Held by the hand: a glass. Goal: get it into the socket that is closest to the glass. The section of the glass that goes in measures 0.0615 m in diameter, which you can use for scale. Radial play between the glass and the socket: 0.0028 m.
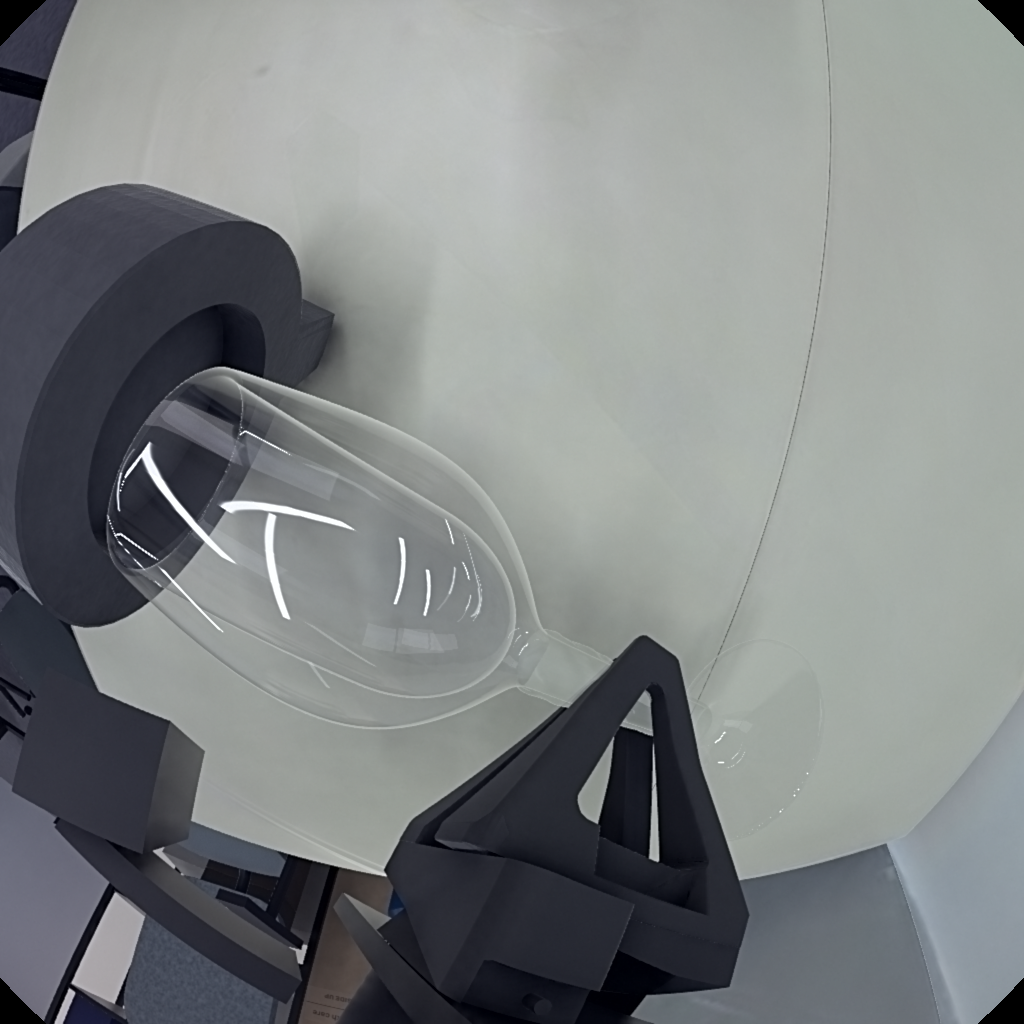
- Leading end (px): (181, 473)
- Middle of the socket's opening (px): (187, 437)
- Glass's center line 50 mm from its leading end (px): (350, 571)
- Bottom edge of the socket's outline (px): (126, 562)
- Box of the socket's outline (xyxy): [88, 303, 265, 562]
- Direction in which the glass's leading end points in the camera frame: [-0.87, -0.46, -0.18]
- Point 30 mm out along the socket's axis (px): (285, 495)
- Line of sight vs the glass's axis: 63°

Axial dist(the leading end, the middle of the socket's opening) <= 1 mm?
Yes
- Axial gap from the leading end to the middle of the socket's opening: 0.9 mm
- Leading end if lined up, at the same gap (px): (189, 439)
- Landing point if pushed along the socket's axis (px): (178, 472)
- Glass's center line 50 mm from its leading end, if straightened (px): (350, 570)

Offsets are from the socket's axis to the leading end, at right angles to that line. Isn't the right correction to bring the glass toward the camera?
Yes

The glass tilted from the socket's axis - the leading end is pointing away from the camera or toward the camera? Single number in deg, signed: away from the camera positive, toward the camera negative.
-1

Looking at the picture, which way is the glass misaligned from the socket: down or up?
Down
